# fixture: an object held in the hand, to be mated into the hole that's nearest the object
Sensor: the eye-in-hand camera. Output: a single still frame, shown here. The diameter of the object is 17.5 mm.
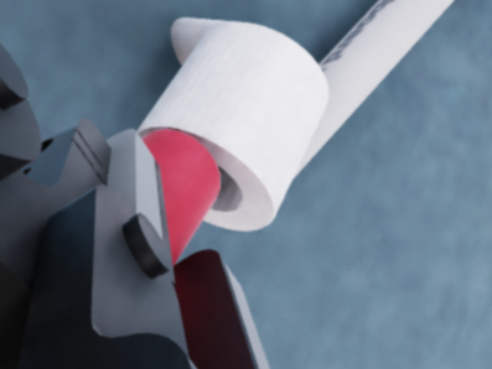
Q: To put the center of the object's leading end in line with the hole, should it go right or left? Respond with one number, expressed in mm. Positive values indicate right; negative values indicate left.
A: 4.7

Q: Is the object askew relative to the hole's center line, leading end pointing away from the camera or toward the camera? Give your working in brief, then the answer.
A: If it were straight, the object would be seen about 63° from end-on
It's seen about 43° from end-on
Its back end leans 63 - 43 = 20° toward the camera, so its leading end points away from the camera
Answer: away

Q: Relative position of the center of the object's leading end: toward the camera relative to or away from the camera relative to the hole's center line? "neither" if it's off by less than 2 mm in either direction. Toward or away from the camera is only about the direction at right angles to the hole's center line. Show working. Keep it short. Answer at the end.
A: Leading end at (178, 167), hole at (199, 181)
Gap along the axis ≈ 3.0 mm
Pushed straight in, it lands at (186, 155)
Its miss has a component of 14.8 px toward the camera
Scale that way ≈ 2.47 px/mm
Offset = 14.8 / 2.47 = 6.0 mm
Answer: toward

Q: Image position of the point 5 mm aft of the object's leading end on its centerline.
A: (167, 182)

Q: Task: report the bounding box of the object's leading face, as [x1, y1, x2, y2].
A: [137, 126, 223, 207]

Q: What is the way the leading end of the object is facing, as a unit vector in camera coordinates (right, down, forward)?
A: [0.44, -0.40, 0.80]

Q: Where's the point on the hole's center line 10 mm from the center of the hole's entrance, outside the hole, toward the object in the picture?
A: (175, 223)
